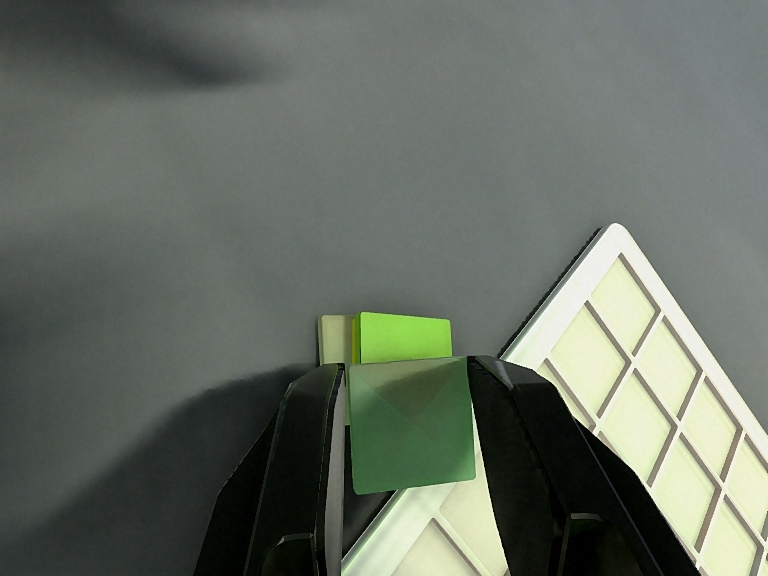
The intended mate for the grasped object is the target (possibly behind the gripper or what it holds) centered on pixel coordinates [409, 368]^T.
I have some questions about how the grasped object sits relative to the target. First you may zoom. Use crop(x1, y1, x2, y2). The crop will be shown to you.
crop(150, 116, 610, 576)
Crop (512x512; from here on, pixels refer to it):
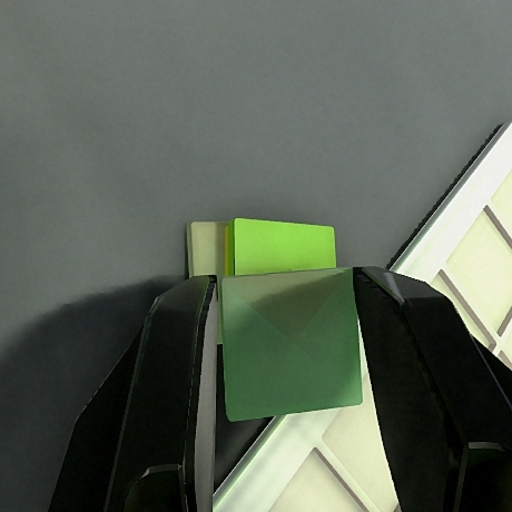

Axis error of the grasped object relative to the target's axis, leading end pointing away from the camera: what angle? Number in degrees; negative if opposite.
19

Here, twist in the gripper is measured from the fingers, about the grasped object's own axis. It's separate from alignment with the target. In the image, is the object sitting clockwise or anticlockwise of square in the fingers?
anticlockwise

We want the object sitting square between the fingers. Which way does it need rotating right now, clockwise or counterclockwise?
It needs rotating clockwise, by 3°.

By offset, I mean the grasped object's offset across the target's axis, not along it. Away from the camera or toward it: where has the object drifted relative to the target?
Toward it

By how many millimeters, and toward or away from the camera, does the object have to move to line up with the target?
7 mm away from the camera.

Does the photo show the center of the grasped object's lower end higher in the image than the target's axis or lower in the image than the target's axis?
Lower

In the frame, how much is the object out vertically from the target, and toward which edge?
12 mm, toward the bottom edge

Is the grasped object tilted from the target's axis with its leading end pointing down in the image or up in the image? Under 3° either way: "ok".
Up

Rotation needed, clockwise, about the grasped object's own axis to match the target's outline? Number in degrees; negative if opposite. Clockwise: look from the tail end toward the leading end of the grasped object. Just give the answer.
6

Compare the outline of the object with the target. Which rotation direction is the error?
Counterclockwise
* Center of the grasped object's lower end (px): (289, 339)
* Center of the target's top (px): (288, 281)
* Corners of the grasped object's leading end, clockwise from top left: (218, 276), (349, 266), (357, 399), (225, 416)
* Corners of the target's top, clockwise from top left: (233, 216), (334, 225), (341, 342), (235, 346)
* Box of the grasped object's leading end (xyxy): [218, 266, 357, 416]
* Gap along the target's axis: 9 mm
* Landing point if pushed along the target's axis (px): (267, 339)
